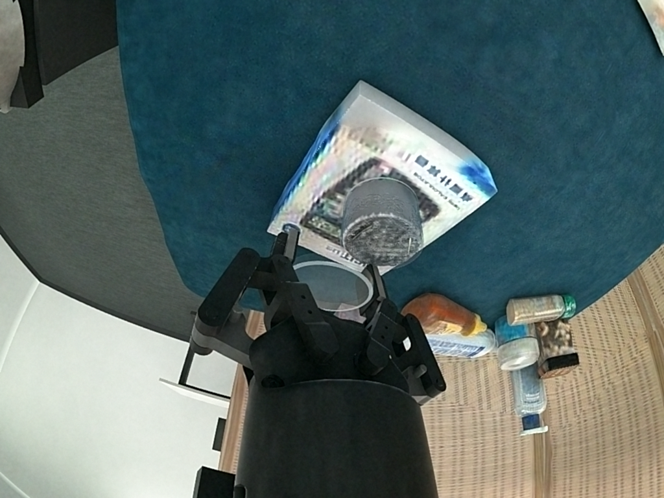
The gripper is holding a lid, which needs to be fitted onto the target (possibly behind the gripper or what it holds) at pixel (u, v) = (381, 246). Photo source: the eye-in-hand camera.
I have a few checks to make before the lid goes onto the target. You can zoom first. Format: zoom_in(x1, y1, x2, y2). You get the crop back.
zoom_in(210, 140, 460, 390)
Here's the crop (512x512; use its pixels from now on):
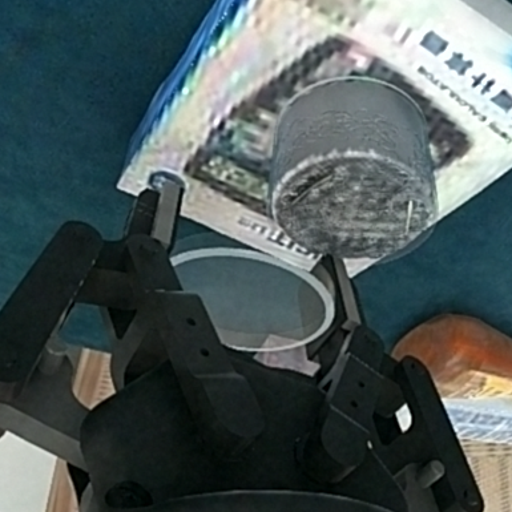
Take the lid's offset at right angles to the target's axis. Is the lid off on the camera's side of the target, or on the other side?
the other side
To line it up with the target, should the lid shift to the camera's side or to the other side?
the camera's side
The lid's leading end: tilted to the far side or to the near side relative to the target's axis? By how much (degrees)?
far side, 1°
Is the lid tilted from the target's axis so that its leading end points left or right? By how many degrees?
right, 2°
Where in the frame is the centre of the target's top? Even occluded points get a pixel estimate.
(352, 217)
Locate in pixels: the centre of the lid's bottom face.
(243, 289)
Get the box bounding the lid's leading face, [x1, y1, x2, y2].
[154, 230, 334, 334]
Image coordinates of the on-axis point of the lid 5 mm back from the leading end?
(241, 302)
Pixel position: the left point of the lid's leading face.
(155, 279)
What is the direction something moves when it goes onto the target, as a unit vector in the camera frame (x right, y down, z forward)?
[0.10, -0.77, 0.63]
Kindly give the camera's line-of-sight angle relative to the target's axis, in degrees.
50°
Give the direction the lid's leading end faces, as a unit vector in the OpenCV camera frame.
[0.14, -0.76, 0.63]
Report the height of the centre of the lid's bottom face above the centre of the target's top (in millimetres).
23.5 mm
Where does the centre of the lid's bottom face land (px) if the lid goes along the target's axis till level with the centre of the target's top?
(250, 232)
